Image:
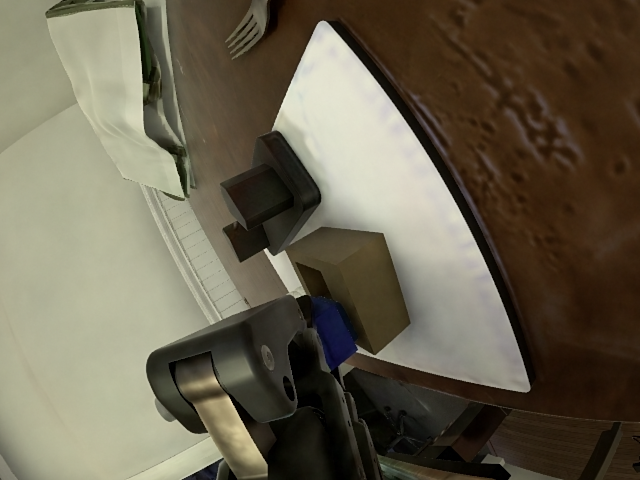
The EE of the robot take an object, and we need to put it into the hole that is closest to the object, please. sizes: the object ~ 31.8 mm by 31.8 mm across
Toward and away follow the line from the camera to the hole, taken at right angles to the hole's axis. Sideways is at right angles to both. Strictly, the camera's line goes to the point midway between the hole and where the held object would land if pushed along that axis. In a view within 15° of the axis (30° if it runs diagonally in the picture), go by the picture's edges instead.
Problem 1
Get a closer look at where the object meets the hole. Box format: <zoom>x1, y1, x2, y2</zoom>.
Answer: <zoom>260, 220, 440, 400</zoom>
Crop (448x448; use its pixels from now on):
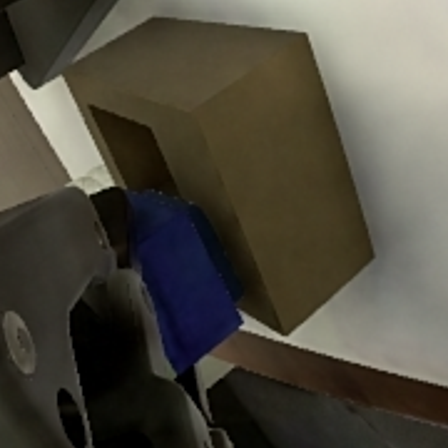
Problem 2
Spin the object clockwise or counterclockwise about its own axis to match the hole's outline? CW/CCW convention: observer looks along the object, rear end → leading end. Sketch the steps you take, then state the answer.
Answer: Across its leading end, its midline runs from (171, 195) to (217, 284)
Matched to the hole, that would run from (174, 196) to (214, 282)
So it's rolled about 7° counterclockwise
=> clockwise
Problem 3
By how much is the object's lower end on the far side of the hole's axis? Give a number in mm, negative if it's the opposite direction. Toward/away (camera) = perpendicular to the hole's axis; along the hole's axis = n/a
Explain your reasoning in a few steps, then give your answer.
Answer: Leading end at (195, 241), hole at (141, 170)
Gap along the axis ≈ 1.4 mm
Pushed straight in, it lands at (200, 238)
Its miss has a component of 8.0 px toward the camera
Scale that way ≈ 1.32 px/mm
Offset = 8.0 / 1.32 = 6.1 mm
=> -6.1
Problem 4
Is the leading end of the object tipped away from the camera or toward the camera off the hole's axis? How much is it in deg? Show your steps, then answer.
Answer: If it were straight, the object would be seen about 72° from end-on
It's seen about 71° from end-on
Its rear end leans 72 - 71 = 1° toward the camera, so its leading end points away from the camera
=> away, 1°
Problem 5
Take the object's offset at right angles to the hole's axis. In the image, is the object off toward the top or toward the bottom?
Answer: Bottom
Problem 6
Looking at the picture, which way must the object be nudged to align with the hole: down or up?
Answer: Up
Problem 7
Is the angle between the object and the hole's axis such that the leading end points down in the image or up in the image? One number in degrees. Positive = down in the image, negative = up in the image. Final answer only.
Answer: -1
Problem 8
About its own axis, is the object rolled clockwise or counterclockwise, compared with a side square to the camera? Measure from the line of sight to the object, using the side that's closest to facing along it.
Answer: clockwise
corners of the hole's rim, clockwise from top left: (86, 103), (150, 127), (201, 242), (134, 204)
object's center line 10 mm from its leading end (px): (162, 266)
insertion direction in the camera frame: [0.78, -0.47, 0.40]
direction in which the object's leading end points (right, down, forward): [0.78, -0.48, 0.41]
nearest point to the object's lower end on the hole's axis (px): (137, 173)
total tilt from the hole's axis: 1°
